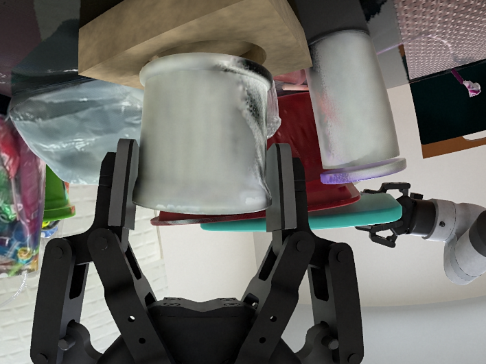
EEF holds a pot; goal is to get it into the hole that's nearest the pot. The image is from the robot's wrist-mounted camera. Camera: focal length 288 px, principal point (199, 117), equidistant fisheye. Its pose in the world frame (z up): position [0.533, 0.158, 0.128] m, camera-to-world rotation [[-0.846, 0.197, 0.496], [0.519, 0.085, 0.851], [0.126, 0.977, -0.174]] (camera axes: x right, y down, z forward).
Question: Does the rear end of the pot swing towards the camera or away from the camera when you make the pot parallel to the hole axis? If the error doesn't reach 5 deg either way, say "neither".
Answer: neither

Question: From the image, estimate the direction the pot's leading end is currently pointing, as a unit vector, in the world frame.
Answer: [-0.16, 0.08, -0.98]

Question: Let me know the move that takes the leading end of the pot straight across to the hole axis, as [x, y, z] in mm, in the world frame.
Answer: [3.7, 6.4, 0.0]

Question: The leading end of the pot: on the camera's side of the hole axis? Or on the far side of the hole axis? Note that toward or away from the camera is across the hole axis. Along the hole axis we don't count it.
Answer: camera's side

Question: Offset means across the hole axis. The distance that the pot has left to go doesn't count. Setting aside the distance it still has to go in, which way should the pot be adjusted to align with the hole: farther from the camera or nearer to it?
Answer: Farther

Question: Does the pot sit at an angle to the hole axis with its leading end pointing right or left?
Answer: right

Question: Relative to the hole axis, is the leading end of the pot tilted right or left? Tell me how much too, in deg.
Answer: 10 deg right

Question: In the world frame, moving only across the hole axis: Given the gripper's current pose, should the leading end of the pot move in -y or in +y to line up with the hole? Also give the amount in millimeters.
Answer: 6.4 mm +y

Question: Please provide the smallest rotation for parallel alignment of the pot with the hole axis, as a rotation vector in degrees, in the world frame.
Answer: [-4, -9, 0]

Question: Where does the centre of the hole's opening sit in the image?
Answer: (204, 67)

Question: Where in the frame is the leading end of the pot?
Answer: (206, 76)

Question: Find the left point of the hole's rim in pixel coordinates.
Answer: (142, 76)

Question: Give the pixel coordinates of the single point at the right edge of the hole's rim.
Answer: (266, 59)

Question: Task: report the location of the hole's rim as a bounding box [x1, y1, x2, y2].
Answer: [141, 39, 266, 86]

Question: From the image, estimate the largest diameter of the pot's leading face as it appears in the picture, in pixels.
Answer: 132

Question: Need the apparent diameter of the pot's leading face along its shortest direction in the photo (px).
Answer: 41

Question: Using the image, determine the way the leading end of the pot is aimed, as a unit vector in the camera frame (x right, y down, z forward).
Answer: [0.05, -0.99, 0.16]

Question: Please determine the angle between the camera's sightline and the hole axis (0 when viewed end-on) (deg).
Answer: 70

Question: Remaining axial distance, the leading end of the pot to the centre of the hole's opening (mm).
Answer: 7.4 mm

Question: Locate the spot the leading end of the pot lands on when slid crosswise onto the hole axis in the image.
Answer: (206, 80)

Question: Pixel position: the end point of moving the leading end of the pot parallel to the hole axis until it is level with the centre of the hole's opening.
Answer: (204, 62)

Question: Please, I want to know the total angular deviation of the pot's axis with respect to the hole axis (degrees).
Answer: 10
